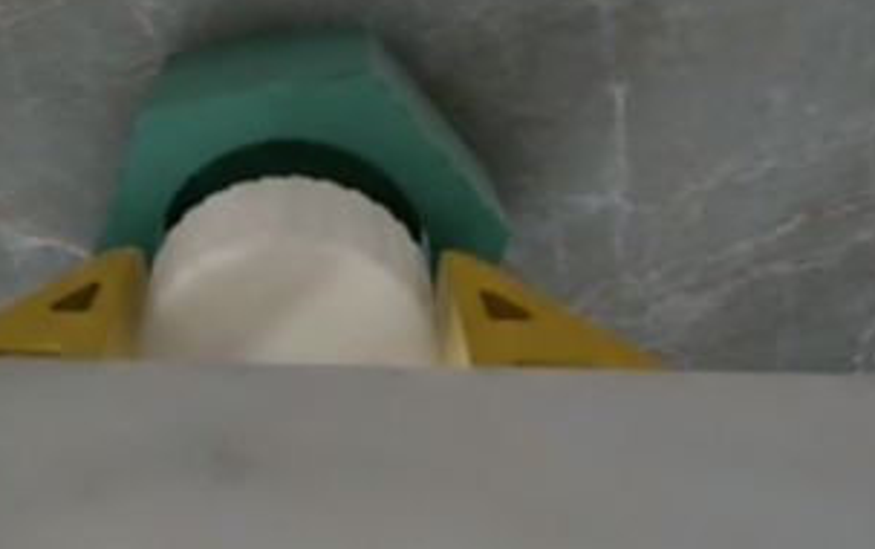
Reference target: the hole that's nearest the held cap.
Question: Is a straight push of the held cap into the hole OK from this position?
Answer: Not yet. Swing the held cap's back end 4° towards the camera, pivoting on its leading end. Move the held cap 2 mm towards the camera. Then slide it straight in.
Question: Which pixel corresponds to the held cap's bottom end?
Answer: (289, 300)
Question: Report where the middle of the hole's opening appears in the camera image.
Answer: (290, 265)
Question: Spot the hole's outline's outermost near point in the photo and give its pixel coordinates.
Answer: (295, 138)
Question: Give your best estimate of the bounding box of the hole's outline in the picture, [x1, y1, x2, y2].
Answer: [154, 139, 427, 381]
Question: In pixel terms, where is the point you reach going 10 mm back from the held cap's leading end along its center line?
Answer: (289, 345)
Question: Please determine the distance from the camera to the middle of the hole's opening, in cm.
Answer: 14.7 cm
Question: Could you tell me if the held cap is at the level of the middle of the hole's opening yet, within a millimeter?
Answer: No
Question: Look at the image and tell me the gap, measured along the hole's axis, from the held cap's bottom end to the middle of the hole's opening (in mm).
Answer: 7
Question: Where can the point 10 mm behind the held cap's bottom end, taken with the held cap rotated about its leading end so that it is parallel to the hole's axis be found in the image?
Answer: (288, 340)
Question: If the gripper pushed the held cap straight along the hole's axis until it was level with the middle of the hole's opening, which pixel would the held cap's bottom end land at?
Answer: (290, 276)
